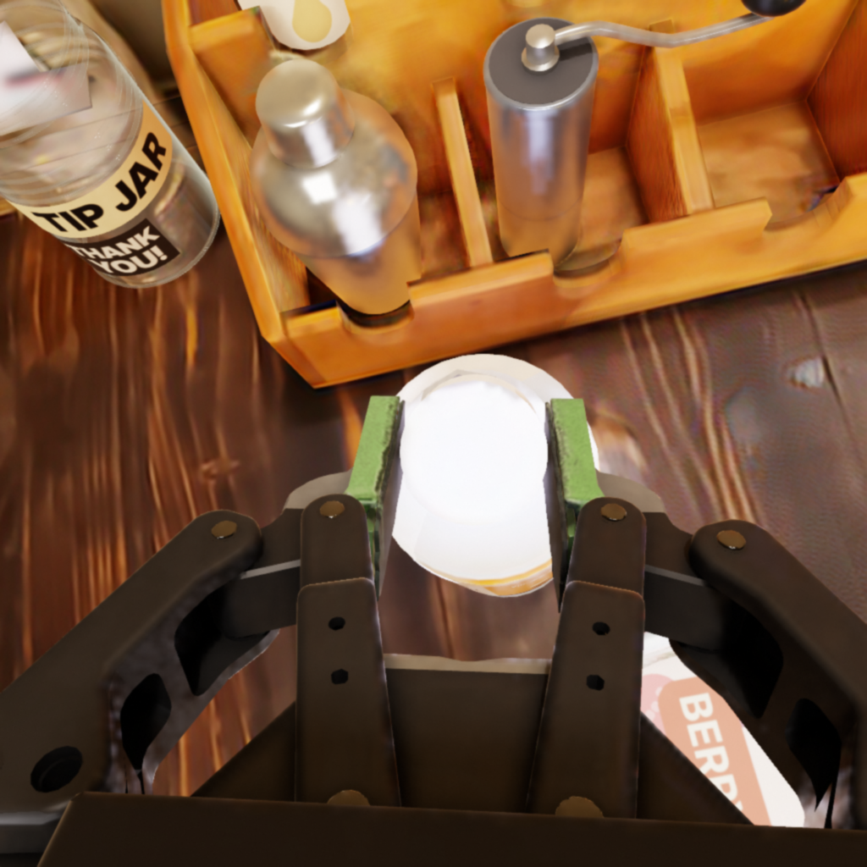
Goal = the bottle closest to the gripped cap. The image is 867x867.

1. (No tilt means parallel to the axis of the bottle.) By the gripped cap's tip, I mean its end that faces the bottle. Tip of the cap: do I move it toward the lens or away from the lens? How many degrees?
Toward the lens, 24.1°
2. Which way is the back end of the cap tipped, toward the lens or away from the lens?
Toward the lens
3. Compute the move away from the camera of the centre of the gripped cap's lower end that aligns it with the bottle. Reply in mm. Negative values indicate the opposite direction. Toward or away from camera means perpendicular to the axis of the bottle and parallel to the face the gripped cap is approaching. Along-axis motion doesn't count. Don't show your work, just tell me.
8.8
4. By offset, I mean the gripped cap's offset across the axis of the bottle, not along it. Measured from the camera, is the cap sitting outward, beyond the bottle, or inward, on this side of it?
Inward
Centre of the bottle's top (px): [465, 417]
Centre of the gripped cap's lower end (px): [475, 440]
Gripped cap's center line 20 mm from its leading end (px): [472, 455]
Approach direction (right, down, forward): [0.15, 0.26, 0.95]
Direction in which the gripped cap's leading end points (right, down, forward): [0.09, -0.16, 0.98]
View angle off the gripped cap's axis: 10.0°
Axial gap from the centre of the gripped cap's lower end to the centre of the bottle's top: 7.4 mm
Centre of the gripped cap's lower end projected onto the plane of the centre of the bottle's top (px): [477, 447]
